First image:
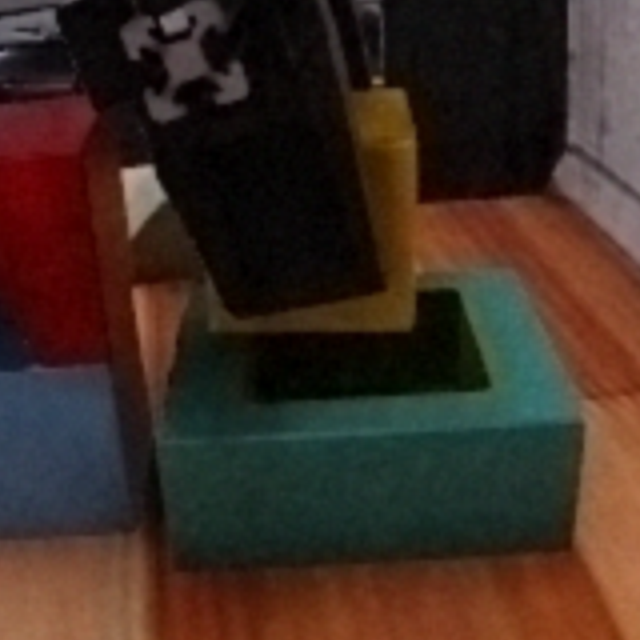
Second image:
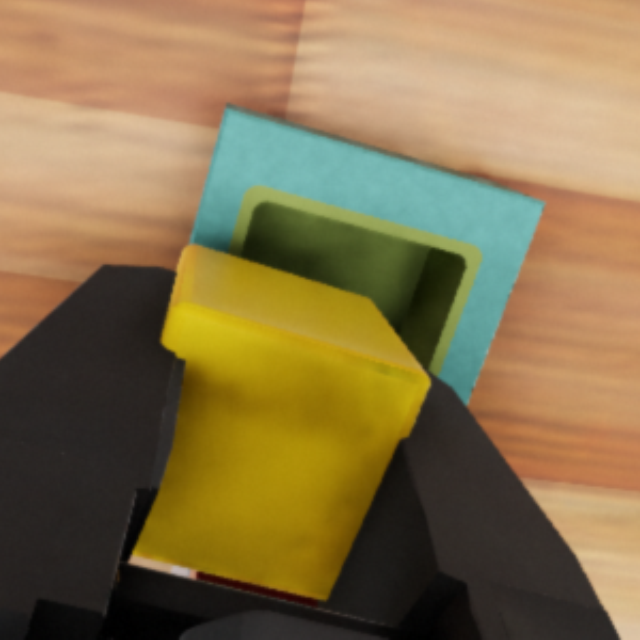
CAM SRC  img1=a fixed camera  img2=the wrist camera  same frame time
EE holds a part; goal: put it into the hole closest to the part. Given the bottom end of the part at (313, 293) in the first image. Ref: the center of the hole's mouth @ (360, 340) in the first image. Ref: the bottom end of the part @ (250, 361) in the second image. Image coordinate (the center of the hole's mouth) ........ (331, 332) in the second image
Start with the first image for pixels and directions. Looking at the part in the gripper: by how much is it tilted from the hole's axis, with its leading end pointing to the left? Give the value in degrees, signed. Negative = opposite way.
2
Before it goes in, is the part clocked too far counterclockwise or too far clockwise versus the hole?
clockwise
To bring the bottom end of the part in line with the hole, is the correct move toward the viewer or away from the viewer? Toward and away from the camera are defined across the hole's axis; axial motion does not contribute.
toward
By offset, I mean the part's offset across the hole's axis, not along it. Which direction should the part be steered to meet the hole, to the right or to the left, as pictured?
It should be steered to the right.
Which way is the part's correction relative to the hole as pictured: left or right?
Right
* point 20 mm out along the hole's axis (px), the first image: (355, 212)
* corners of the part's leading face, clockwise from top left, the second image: (185, 239), (375, 298), (308, 472), (126, 424)
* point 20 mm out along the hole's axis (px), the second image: (354, 391)
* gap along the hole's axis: 3 mm
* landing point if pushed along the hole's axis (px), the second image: (249, 353)
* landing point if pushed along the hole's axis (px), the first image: (314, 310)
